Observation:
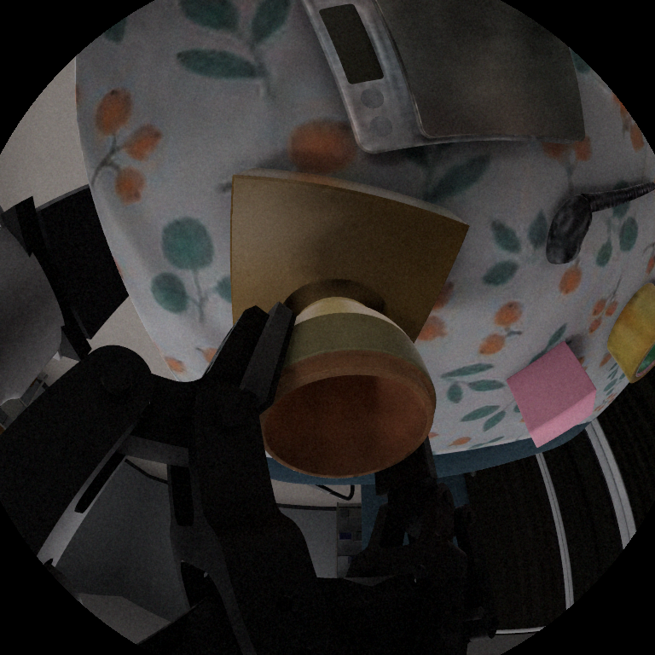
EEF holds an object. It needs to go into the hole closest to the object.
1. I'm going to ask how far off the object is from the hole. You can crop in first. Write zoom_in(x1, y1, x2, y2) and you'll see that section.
zoom_in(110, 200, 430, 520)
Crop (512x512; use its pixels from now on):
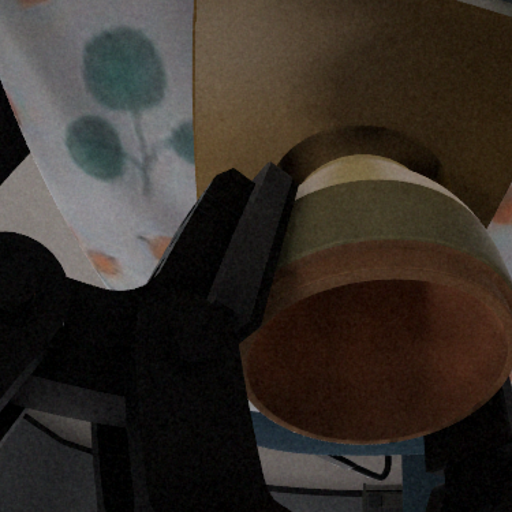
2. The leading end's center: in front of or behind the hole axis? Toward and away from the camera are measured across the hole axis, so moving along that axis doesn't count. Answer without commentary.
in front
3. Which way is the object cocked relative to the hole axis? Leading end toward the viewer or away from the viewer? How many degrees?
away, 11 deg
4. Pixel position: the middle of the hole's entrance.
(359, 206)
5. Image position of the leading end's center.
(361, 219)
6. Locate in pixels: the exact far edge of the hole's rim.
(359, 267)
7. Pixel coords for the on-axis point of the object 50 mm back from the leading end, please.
(377, 355)
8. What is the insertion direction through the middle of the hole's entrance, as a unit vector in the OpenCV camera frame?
[0.03, -0.64, 0.76]
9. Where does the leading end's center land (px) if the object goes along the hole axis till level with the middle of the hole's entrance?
(361, 203)
